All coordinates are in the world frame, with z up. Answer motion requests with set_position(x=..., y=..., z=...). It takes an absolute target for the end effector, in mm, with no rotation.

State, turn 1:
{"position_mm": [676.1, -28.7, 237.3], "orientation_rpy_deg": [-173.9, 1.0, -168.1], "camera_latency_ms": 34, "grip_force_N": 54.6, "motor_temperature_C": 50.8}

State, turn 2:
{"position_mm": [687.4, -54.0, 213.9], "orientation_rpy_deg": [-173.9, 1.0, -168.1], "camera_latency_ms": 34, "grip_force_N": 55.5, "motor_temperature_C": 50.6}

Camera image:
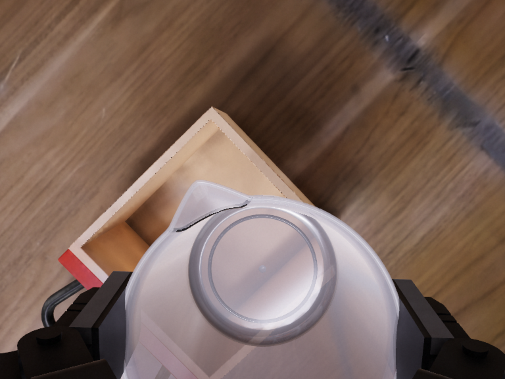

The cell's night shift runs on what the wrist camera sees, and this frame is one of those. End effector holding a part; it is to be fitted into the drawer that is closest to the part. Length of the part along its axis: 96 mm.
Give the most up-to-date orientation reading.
[-173.9, 1.0, -168.1]
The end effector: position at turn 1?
[676.1, -28.7, 237.3]
